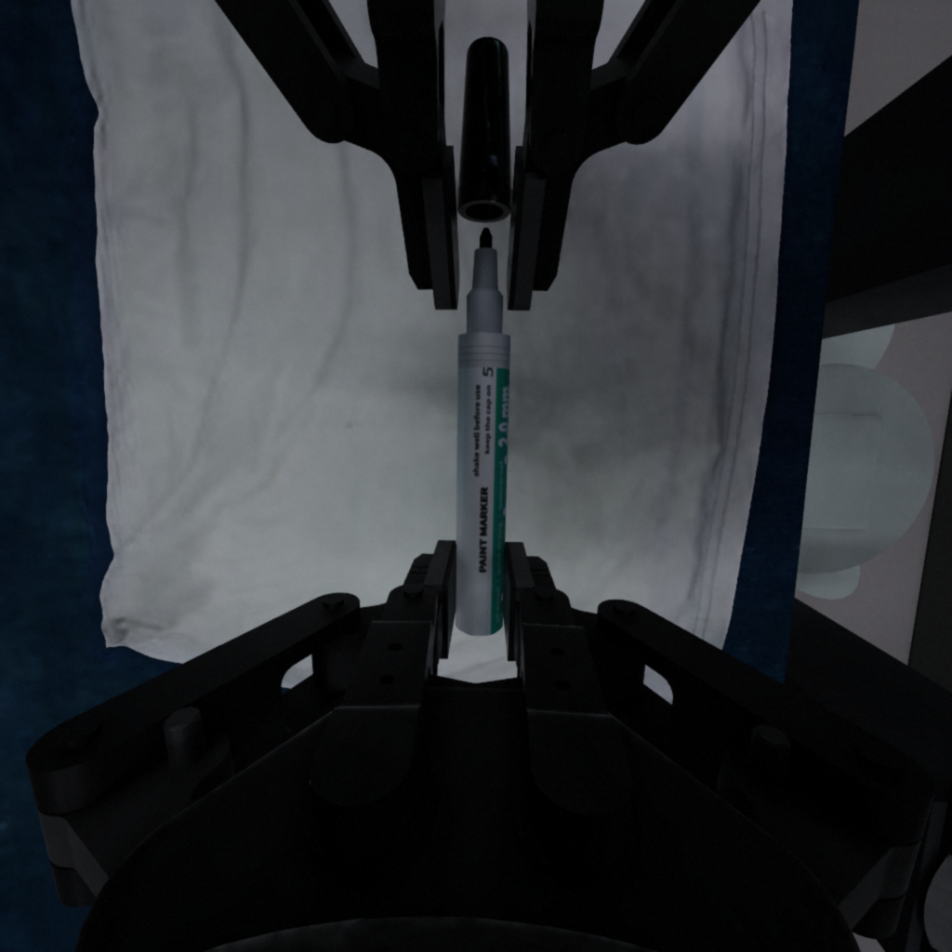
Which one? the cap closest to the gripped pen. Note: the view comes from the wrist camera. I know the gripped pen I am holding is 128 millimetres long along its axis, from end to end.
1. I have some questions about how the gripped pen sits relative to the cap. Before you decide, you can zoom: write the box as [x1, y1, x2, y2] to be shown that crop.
[410, 150, 570, 310]
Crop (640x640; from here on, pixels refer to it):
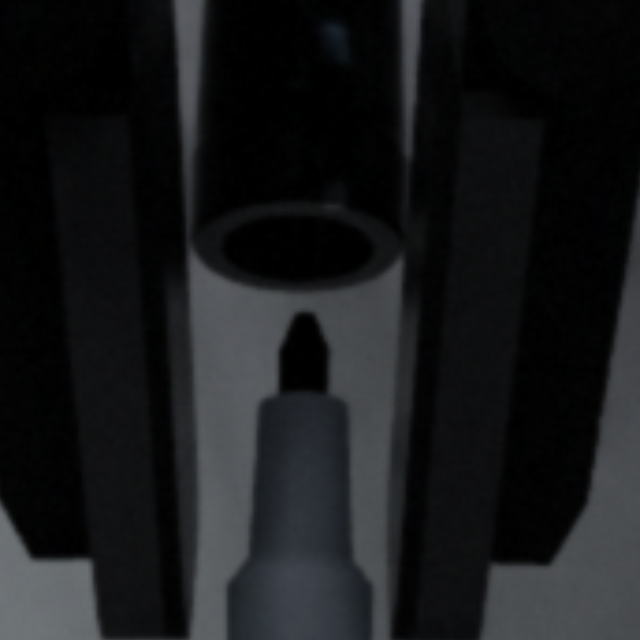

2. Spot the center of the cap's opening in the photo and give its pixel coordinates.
(297, 249)

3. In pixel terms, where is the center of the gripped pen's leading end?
(304, 314)

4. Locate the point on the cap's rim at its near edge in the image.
(298, 214)

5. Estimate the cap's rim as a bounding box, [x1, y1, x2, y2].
[222, 214, 373, 281]

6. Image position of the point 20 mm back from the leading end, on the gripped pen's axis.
(300, 592)

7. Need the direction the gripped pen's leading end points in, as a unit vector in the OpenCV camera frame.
[0.02, -0.99, -0.15]

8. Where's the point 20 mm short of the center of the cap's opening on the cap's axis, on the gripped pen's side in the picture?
(292, 526)

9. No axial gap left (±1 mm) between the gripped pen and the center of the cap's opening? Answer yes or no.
no

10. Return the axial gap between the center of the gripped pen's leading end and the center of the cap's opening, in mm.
5 mm

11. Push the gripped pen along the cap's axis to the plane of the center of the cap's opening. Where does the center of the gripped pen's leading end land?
(306, 239)

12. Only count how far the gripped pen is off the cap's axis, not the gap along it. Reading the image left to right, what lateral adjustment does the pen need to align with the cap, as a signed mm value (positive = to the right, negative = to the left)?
-1 mm

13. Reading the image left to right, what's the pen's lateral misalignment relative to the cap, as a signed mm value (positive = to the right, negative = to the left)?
+1 mm

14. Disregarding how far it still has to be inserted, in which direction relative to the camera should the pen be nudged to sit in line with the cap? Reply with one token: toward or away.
away
